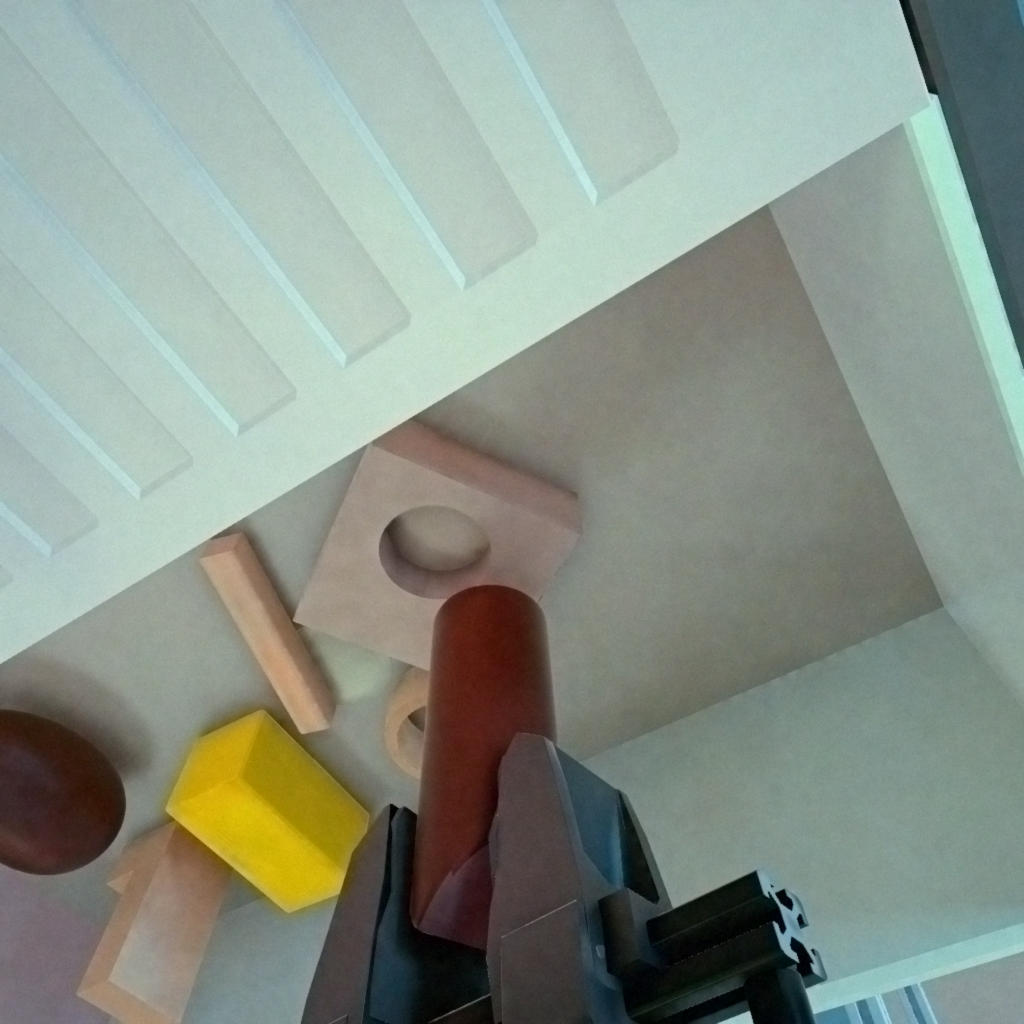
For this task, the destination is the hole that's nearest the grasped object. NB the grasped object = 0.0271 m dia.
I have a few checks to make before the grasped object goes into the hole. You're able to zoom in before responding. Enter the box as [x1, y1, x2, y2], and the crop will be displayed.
[160, 380, 740, 960]
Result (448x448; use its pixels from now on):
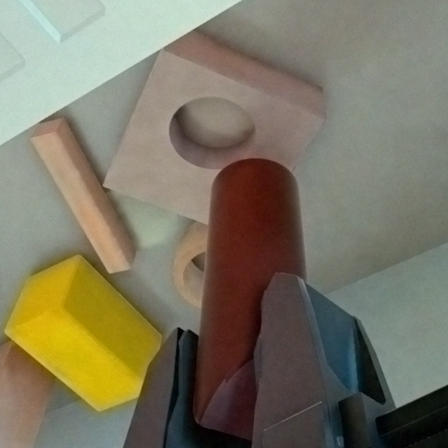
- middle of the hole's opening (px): (212, 134)
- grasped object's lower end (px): (255, 190)
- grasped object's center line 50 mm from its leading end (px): (255, 333)
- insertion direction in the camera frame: [0.00, -0.51, 0.86]
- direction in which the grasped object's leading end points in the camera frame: [-0.03, -0.56, 0.83]
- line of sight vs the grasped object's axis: 42.6°
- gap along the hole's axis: 18.7 mm
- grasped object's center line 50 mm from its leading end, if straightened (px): (249, 324)
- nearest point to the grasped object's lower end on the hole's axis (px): (207, 168)
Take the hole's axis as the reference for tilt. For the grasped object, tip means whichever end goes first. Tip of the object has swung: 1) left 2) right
1
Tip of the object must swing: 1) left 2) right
2
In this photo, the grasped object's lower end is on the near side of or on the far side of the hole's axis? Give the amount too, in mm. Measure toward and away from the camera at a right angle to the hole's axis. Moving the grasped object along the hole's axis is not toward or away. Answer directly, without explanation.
far side, 6.9 mm
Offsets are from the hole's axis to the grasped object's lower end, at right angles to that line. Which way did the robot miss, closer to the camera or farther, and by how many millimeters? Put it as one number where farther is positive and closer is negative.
+6.9 mm
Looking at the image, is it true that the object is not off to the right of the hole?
No
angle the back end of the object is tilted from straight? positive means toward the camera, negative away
-3.6°
